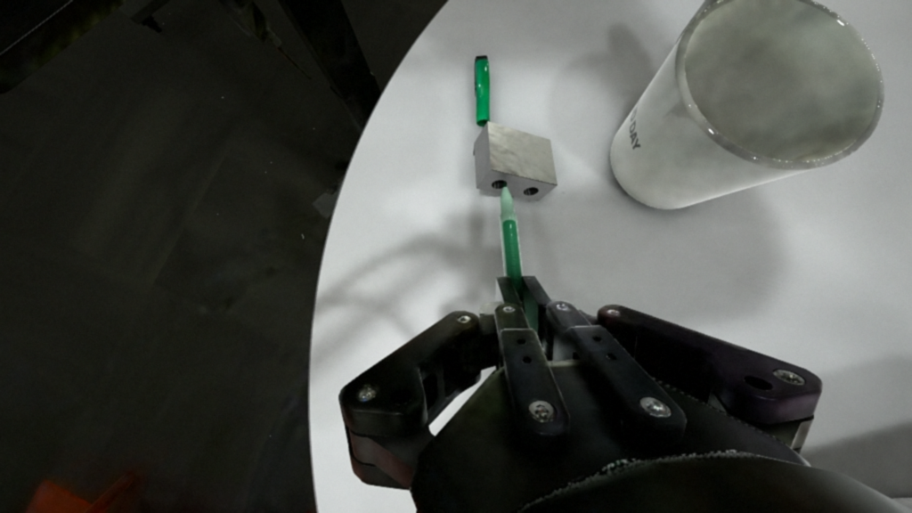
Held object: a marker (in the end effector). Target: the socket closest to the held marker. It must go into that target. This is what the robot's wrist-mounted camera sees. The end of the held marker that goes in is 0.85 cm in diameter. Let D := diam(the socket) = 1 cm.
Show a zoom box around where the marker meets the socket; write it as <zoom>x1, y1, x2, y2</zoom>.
<zoom>470, 140, 570, 240</zoom>
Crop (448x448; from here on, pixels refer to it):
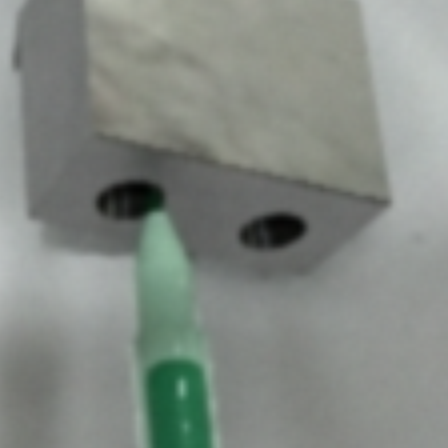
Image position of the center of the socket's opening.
(130, 200)
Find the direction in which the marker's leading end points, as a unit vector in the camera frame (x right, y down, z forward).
[-0.03, -0.93, 0.36]
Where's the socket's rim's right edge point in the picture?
(165, 196)
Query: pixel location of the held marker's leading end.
(153, 187)
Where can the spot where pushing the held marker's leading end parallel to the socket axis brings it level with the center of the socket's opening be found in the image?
(153, 186)
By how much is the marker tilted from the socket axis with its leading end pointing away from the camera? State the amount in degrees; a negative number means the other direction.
0
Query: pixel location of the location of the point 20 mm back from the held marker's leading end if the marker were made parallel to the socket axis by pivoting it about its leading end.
(164, 311)
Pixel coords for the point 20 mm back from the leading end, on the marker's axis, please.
(165, 310)
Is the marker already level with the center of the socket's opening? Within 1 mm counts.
yes
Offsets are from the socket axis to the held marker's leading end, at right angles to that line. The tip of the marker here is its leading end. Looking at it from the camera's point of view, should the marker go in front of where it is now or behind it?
behind
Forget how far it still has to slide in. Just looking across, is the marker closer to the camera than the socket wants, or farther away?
closer
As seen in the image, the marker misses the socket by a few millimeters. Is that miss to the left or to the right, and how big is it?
To the right, 3.4 mm
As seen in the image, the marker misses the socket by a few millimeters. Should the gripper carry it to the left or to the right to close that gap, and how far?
To the left, 3.4 mm
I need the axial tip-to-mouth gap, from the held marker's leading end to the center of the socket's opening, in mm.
0.1
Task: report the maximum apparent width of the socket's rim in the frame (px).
71
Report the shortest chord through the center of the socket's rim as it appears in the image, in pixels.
39
